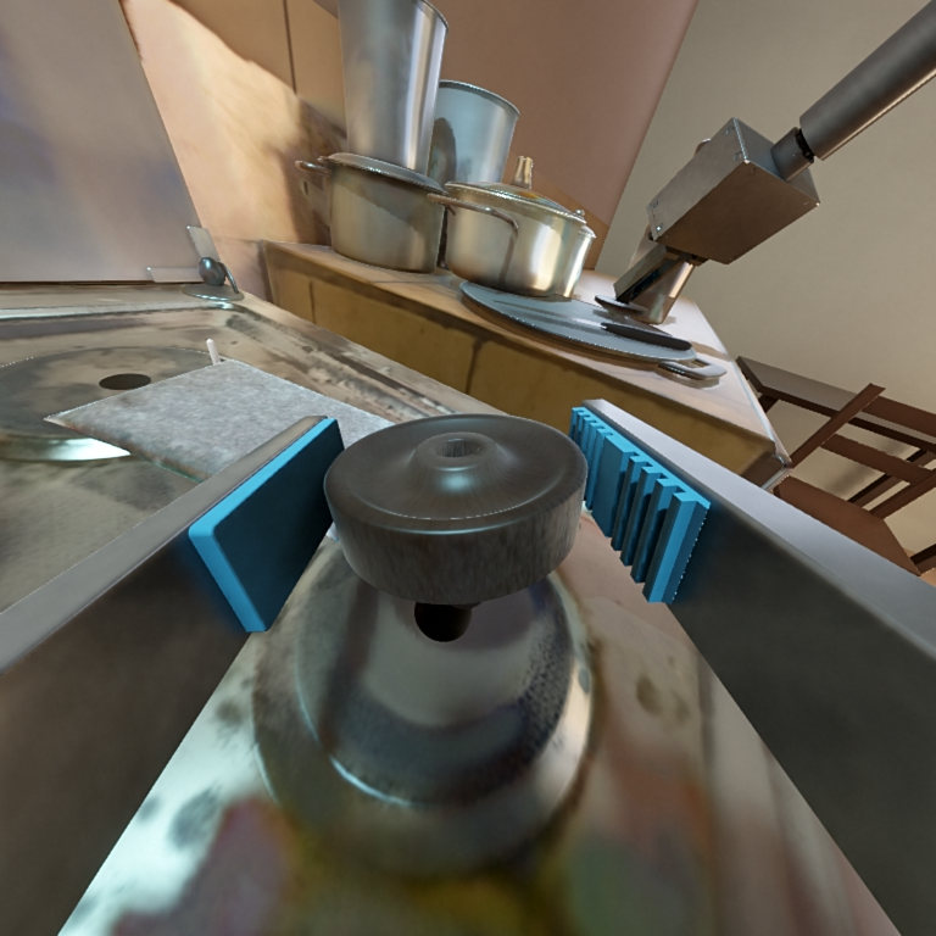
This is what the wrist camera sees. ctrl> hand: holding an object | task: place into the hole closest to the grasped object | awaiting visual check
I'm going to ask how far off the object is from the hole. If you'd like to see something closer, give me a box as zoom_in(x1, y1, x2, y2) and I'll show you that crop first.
zoom_in(380, 410, 680, 710)
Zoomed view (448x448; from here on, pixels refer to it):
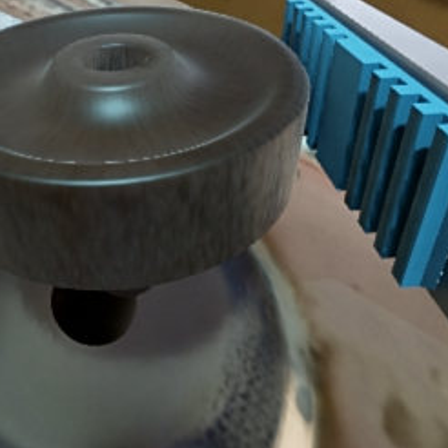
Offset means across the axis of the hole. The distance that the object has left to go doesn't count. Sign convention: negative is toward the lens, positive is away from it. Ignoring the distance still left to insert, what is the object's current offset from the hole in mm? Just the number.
1.9
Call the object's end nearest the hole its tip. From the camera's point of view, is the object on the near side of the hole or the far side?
The far side.
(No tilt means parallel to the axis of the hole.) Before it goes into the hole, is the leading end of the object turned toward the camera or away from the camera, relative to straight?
toward
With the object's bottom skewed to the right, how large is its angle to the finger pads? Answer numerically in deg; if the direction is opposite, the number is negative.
0
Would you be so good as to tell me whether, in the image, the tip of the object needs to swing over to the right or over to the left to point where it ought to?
It needs to swing 17° over to the left.
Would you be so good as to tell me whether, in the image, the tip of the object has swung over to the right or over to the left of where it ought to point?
It has swung 17° over to the right.
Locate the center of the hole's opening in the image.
(94, 299)
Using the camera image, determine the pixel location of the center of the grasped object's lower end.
(128, 271)
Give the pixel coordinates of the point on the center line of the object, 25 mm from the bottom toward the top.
(121, 186)
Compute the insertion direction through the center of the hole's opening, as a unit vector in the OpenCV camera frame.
[-0.20, 0.76, 0.62]
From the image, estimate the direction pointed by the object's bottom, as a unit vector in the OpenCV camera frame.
[0.05, 0.88, 0.47]
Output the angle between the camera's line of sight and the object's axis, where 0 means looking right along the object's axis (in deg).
39
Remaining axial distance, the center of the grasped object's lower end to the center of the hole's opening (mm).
14.3 mm
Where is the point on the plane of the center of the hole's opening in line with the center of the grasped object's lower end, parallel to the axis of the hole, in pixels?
(116, 300)
